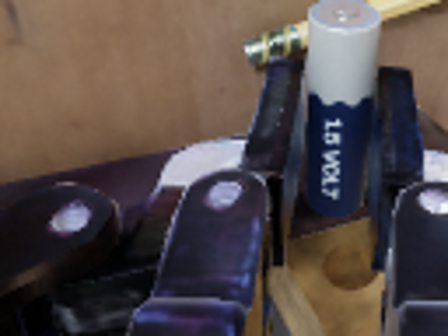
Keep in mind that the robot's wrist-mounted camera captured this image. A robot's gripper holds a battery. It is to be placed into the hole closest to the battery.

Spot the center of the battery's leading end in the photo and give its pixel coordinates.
(335, 197)

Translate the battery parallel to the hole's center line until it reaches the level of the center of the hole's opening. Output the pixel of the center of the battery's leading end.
(332, 264)

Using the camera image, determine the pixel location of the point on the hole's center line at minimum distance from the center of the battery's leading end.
(356, 199)

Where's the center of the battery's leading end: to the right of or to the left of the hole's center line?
Left

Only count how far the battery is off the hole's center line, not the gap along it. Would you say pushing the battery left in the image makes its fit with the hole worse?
Yes

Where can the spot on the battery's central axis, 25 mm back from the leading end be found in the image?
(339, 113)

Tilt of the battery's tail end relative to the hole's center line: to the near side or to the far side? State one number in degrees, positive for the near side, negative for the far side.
-2

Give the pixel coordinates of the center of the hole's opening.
(351, 266)

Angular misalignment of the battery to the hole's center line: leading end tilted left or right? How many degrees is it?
0°

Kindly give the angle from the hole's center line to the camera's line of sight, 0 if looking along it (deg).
37

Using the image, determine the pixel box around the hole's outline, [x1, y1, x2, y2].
[323, 243, 379, 290]
